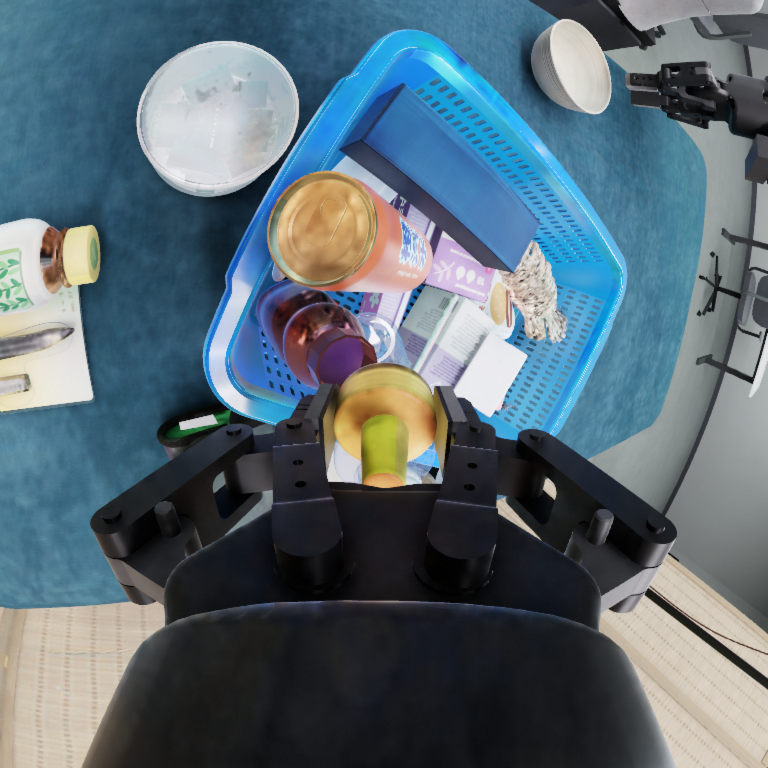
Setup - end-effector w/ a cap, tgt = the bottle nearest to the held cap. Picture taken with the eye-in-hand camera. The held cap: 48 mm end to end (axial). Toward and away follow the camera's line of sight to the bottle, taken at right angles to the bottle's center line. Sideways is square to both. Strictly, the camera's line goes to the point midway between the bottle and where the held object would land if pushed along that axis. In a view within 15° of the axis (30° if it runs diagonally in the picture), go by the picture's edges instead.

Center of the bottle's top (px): (347, 367)
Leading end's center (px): (385, 402)
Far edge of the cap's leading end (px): (412, 431)
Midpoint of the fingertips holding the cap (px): (385, 411)
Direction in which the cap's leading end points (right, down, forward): [0.01, -0.55, 0.83]
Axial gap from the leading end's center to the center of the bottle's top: 43 mm
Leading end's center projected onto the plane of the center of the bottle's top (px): (347, 367)
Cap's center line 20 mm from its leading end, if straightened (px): (409, 423)
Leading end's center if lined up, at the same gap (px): (385, 401)
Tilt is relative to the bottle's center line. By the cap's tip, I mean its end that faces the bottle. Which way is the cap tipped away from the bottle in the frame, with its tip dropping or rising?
rising
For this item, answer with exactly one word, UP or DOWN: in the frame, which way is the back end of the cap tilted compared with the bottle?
DOWN
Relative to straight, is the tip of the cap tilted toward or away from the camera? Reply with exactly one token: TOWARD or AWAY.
AWAY
